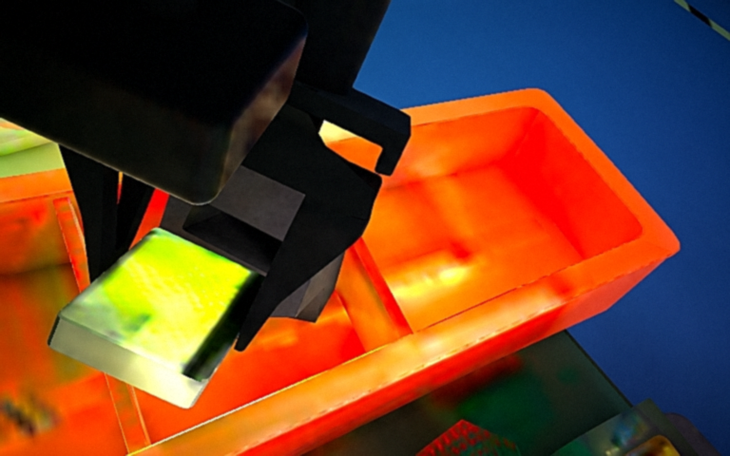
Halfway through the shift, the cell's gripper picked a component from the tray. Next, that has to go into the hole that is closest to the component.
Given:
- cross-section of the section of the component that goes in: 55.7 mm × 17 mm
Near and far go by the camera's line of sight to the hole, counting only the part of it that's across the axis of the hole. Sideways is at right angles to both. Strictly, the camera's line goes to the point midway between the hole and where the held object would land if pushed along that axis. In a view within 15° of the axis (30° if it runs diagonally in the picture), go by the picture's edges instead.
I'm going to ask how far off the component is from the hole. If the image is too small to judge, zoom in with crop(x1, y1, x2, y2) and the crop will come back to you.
crop(0, 106, 350, 456)
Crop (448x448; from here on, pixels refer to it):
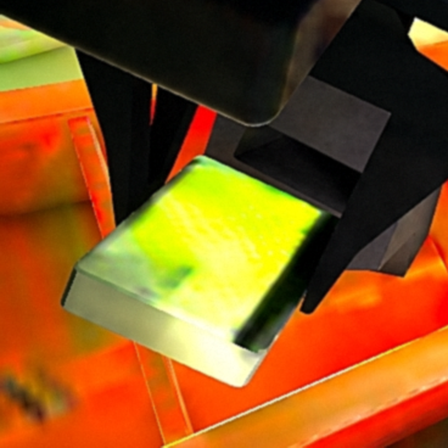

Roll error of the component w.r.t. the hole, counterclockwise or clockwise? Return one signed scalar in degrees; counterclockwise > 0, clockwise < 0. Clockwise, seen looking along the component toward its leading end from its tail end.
-2

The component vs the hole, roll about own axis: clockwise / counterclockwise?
Clockwise

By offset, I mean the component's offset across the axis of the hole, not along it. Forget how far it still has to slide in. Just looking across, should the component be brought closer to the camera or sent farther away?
farther away

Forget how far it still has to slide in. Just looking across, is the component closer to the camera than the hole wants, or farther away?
closer

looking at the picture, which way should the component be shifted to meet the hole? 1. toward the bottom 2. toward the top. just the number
2

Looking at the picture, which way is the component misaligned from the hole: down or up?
Down

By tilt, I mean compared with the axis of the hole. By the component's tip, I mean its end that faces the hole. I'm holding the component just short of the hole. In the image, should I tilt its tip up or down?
Down

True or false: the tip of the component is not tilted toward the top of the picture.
False
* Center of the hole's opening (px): [304, 169]
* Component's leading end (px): [264, 204]
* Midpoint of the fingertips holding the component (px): [221, 265]
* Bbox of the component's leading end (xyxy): [185, 154, 346, 251]
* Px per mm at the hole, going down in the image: 2.7
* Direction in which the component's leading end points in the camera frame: [0.18, -0.44, 0.88]
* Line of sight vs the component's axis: 39°
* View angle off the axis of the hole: 30°
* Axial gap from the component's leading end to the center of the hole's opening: 35 mm
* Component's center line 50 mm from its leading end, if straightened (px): [169, 258]
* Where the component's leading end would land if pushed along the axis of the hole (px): [311, 177]
